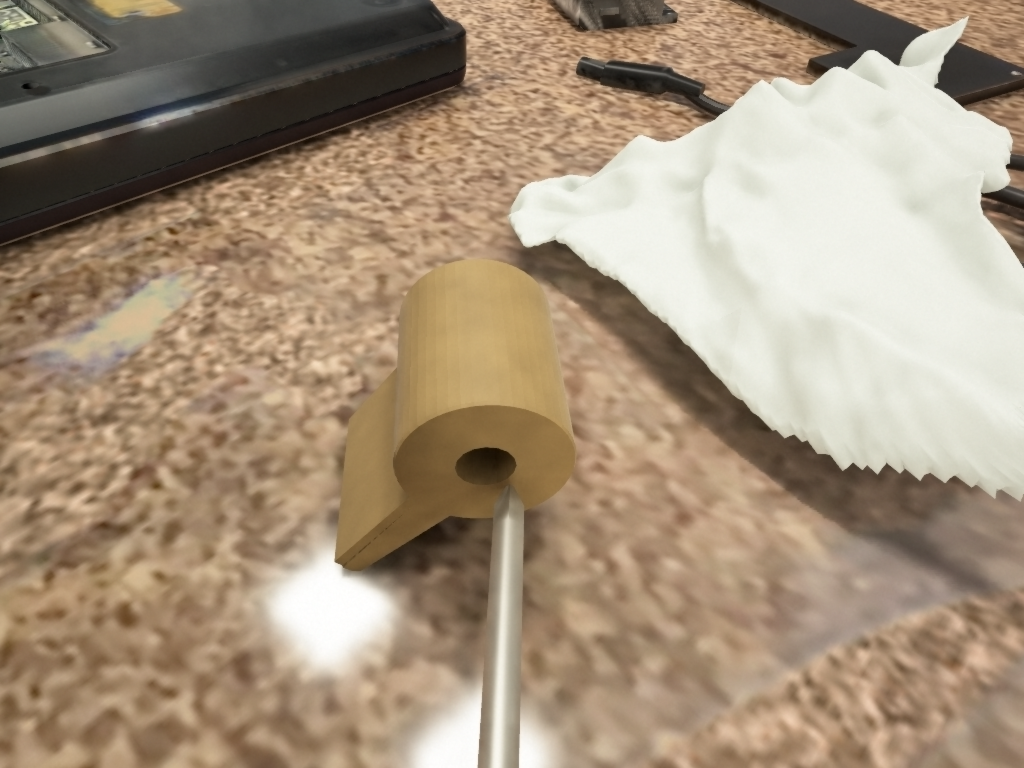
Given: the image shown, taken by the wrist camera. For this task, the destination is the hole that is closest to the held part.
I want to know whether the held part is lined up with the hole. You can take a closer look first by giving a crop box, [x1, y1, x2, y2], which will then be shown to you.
[340, 340, 660, 660]
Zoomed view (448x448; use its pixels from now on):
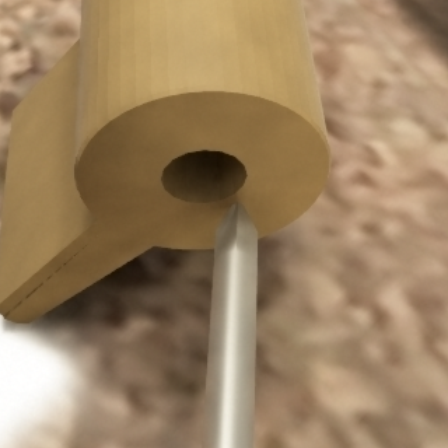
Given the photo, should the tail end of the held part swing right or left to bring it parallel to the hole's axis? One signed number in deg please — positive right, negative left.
6
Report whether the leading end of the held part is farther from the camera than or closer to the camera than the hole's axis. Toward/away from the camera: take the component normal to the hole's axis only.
Farther
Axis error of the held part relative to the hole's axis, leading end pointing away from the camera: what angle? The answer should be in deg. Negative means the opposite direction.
9
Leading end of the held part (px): (237, 204)
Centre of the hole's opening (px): (204, 177)
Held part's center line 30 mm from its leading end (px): (229, 419)
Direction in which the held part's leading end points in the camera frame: [0.02, -0.60, 0.80]
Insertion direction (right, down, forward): [-0.08, -0.71, 0.70]
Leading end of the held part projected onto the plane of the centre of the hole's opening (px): (237, 195)
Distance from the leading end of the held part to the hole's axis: 6 mm
